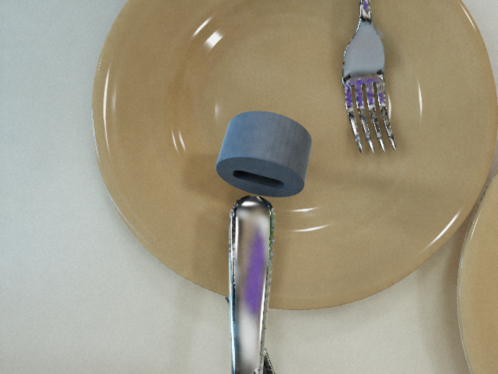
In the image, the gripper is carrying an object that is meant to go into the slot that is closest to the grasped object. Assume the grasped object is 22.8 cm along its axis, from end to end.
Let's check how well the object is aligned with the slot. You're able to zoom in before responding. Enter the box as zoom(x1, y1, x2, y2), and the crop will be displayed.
zoom(20, 74, 320, 374)
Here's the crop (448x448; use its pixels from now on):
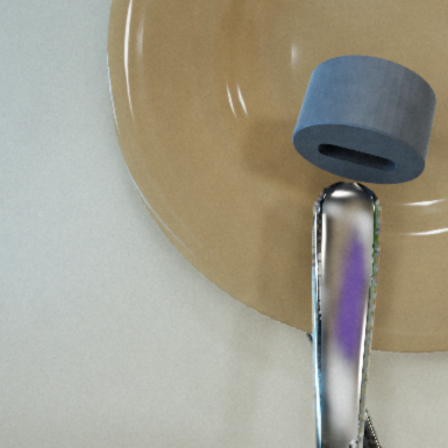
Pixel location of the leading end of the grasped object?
[348, 183]
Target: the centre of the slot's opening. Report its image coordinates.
[356, 157]
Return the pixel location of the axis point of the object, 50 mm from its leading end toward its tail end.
[341, 374]
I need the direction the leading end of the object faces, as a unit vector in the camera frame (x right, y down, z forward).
[0.04, -0.95, 0.31]
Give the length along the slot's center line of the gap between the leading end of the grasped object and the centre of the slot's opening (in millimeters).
6 mm
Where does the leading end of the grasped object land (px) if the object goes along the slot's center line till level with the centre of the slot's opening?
[353, 164]
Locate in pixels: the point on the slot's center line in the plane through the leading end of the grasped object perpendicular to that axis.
[352, 177]
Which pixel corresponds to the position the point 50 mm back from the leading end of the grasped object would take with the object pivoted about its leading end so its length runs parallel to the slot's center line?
[302, 369]
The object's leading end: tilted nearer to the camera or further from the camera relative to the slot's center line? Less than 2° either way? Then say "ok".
nearer
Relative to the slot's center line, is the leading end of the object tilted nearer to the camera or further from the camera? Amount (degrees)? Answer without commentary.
nearer, 3°
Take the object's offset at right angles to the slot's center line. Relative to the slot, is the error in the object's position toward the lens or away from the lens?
Away from the lens
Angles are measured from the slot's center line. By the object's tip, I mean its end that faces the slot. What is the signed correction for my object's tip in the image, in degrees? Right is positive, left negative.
11°
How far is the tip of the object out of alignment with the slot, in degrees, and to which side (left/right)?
11 degrees, left
